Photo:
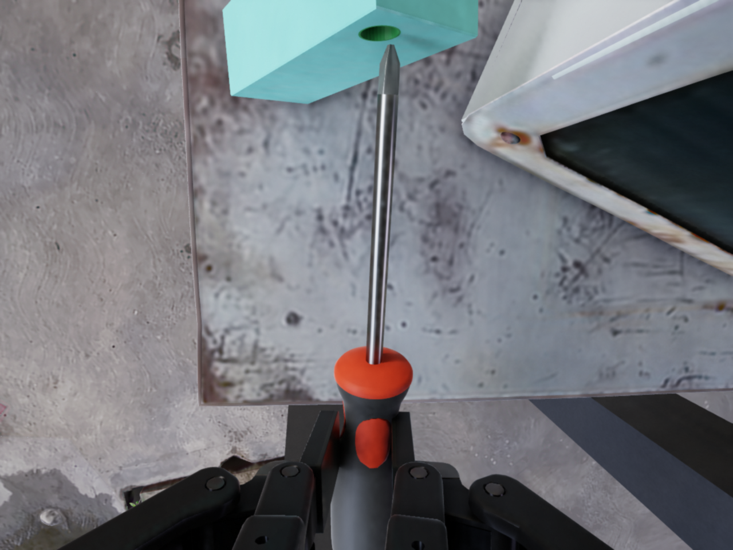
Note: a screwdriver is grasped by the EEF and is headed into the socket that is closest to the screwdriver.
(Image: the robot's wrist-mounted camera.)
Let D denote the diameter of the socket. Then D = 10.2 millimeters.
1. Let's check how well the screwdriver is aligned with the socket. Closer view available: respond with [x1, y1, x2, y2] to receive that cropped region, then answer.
[310, 0, 480, 170]
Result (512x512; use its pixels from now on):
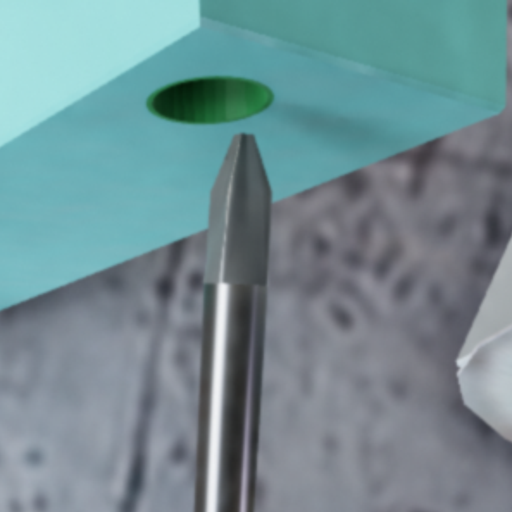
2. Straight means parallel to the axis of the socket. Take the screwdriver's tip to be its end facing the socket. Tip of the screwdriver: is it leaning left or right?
Right.
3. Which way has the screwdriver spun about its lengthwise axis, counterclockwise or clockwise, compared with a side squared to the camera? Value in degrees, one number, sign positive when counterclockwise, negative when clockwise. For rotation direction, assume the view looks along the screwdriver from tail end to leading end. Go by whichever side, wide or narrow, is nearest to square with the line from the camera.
-24
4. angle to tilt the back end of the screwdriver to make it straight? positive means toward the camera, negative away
+11°
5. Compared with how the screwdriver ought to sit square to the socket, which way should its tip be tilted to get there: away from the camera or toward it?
Away from the camera
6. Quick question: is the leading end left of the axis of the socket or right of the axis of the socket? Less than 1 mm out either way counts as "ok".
right
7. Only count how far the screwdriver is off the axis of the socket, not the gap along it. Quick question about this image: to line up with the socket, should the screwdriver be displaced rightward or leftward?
It should be displaced leftward.
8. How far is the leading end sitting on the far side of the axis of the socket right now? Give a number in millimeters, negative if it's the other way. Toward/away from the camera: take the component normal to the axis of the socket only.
-1.4
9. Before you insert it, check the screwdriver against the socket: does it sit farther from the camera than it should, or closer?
Closer
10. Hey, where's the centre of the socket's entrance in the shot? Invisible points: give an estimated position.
(209, 101)
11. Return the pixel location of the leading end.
(244, 134)
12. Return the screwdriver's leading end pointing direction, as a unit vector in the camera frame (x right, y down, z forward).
[0.04, -0.93, -0.38]
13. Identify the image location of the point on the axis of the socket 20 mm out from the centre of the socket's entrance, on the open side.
(217, 342)
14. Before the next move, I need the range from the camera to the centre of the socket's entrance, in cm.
12.7 cm
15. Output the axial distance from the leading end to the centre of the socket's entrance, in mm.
3.3
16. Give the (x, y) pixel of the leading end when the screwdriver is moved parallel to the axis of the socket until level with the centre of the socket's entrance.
(243, 93)
